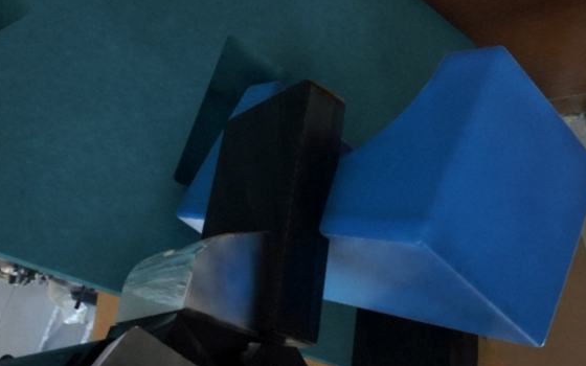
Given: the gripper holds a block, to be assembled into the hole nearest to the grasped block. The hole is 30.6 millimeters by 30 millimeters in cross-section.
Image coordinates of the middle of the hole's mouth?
[262, 137]
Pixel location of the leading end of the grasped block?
[265, 188]
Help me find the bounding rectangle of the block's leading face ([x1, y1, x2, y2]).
[170, 84, 343, 290]
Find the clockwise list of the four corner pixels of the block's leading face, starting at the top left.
[248, 84], [343, 167], [281, 290], [170, 214]
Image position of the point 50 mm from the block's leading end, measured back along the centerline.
[463, 194]
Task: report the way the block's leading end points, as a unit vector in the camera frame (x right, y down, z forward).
[-0.63, 0.03, 0.77]
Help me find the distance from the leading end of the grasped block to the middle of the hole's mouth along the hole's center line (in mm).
1.4 mm
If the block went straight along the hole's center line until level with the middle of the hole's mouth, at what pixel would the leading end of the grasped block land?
[261, 188]
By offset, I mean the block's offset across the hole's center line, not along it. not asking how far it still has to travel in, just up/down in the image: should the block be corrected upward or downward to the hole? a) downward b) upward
b
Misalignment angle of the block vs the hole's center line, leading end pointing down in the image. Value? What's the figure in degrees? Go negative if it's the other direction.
0
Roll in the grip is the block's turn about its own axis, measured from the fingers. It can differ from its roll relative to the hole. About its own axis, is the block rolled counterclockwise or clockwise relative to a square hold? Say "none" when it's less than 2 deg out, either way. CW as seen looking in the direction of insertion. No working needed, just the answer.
Clockwise
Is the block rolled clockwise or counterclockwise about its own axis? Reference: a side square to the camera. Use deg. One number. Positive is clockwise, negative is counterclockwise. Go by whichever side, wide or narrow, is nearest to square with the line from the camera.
31
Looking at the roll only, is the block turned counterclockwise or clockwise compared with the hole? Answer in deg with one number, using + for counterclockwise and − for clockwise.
-10
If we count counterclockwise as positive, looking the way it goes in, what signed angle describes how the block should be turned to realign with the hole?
10°
